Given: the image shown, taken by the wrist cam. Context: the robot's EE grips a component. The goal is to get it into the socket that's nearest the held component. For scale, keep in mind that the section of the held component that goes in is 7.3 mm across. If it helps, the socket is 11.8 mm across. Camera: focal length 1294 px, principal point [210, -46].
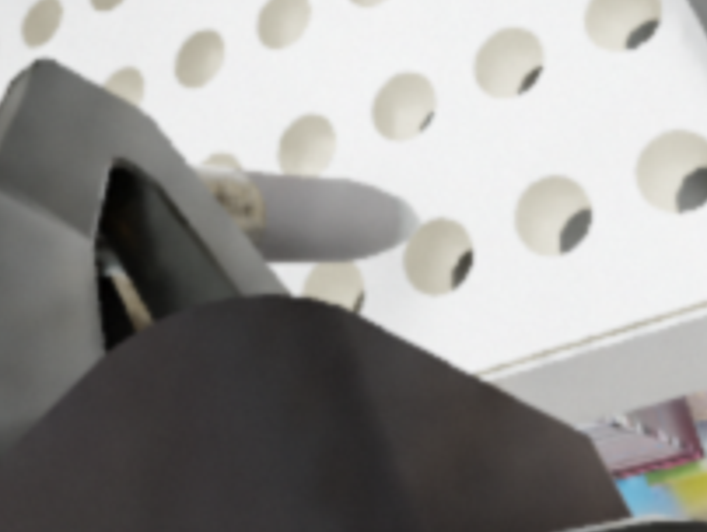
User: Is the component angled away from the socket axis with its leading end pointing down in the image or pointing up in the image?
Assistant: Up

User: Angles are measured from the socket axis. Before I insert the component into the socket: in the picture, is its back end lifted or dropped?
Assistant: Dropped

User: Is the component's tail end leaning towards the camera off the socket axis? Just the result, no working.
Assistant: Yes

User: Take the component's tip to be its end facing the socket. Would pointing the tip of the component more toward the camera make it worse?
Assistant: No

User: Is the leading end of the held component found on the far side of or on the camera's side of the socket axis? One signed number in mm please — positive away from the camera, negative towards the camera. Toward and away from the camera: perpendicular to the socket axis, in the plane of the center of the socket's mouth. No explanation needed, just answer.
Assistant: -0.9

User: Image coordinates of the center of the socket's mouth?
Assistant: [437, 256]

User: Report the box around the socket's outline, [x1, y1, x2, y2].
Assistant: [402, 217, 474, 296]

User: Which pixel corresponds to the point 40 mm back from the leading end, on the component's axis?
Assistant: [270, 218]

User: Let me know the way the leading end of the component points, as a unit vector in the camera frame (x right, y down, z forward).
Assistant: [0.55, 0.18, 0.82]

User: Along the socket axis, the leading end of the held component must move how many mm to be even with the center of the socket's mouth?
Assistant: 11.7 mm

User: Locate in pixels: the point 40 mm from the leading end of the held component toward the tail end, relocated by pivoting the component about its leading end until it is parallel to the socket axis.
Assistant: [256, 137]

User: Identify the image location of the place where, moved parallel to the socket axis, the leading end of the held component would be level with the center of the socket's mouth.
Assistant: [450, 242]

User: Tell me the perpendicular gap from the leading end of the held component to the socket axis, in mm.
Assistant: 2.9 mm
